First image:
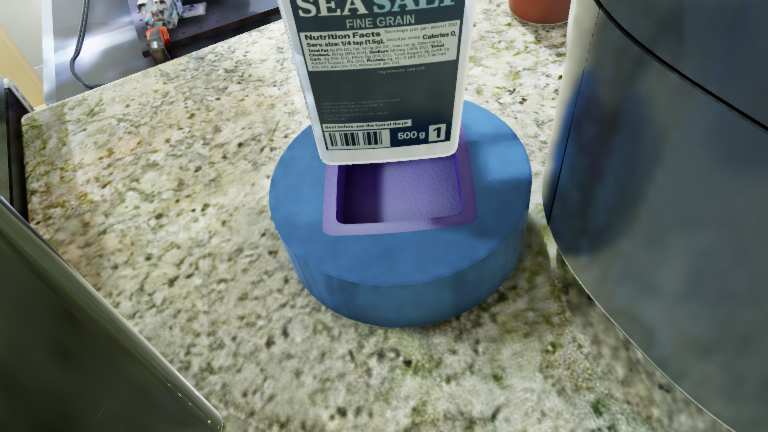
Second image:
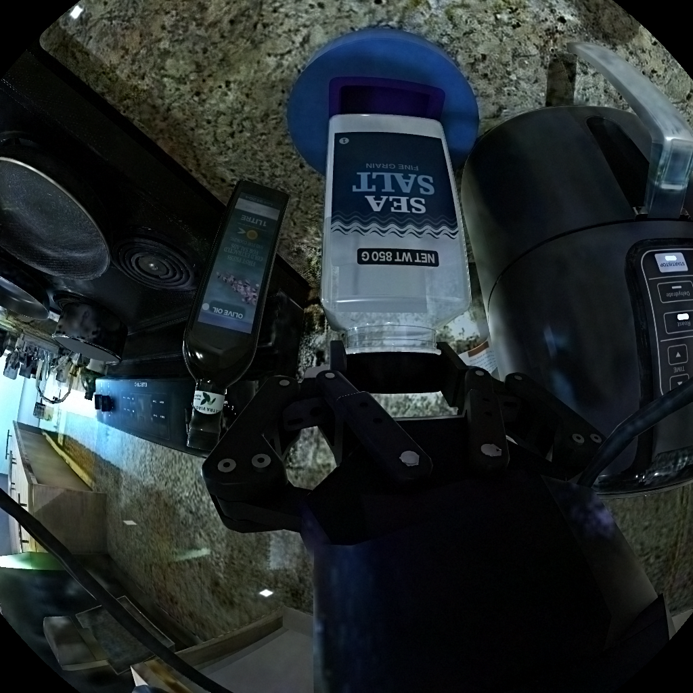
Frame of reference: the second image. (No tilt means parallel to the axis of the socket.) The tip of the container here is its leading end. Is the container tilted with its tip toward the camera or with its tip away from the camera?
It's tilted 13° with its tip toward the camera.

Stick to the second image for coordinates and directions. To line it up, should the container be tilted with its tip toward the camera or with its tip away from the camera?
Tilt it 13° with its tip away from the camera.

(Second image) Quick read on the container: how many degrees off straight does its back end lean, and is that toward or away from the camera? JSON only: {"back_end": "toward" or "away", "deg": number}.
{"back_end": "away", "deg": 13}

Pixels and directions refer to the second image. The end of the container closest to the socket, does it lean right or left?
It leans left.

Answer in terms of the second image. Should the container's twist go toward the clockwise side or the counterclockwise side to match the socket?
clockwise

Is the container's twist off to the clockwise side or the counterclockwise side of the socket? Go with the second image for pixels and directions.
counterclockwise

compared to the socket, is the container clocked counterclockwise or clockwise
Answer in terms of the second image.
counterclockwise

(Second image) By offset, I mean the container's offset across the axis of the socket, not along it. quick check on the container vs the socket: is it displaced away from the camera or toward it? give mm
toward the camera, 5.2 mm

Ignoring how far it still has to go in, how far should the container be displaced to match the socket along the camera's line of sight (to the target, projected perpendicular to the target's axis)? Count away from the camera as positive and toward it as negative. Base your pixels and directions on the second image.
+5.2 mm

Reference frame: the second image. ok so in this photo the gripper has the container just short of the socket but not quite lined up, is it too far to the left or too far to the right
too far to the left
